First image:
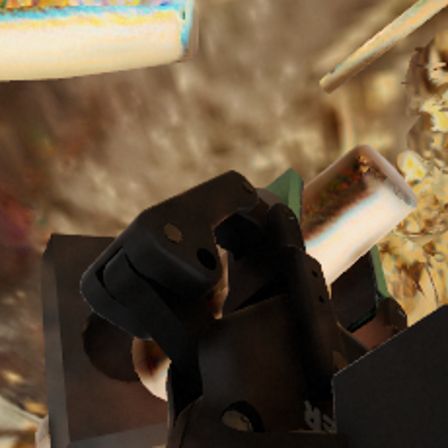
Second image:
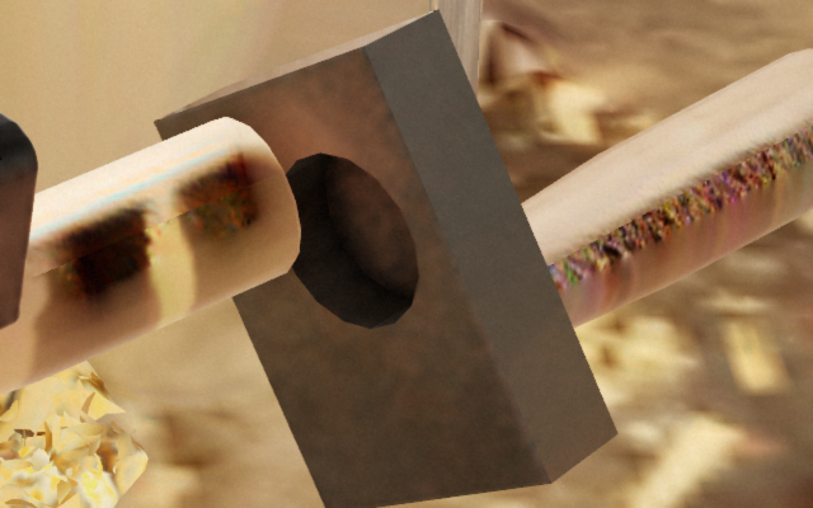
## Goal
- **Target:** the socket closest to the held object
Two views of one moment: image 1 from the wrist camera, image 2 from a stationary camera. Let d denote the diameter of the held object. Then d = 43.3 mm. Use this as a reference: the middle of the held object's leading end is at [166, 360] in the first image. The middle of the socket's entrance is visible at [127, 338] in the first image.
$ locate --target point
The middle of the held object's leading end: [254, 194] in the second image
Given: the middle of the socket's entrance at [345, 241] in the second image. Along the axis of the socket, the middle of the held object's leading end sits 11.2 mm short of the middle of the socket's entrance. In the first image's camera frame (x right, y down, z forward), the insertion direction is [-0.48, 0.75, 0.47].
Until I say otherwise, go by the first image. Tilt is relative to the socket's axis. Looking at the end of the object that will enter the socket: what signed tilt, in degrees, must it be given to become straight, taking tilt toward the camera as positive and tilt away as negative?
-7°
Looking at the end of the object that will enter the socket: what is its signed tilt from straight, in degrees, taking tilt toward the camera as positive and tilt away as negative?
7°
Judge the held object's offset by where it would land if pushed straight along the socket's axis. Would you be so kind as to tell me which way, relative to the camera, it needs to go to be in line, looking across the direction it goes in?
Away from the camera
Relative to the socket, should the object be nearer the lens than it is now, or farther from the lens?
Farther
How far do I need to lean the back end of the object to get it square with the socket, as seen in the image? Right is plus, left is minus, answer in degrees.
-11°
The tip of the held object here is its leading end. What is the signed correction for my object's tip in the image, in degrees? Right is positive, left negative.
11°
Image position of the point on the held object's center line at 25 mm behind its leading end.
[195, 335]
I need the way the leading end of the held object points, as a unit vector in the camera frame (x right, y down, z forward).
[-0.66, 0.66, 0.35]
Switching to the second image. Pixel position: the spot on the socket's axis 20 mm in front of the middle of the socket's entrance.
[294, 271]
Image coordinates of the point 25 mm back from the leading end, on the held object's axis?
[173, 229]
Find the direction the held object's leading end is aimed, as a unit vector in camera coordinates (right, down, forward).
[0.79, -0.37, 0.49]
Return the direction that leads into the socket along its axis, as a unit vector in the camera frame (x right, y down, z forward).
[0.64, -0.38, 0.66]
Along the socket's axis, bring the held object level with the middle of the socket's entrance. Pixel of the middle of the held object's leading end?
[283, 179]
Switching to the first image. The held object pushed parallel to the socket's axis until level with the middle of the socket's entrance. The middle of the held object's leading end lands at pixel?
[158, 371]
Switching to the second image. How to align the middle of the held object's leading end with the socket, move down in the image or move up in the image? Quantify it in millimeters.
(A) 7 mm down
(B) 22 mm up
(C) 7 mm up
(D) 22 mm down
D
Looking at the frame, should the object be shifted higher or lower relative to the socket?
Lower
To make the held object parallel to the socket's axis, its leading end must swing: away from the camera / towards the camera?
Away
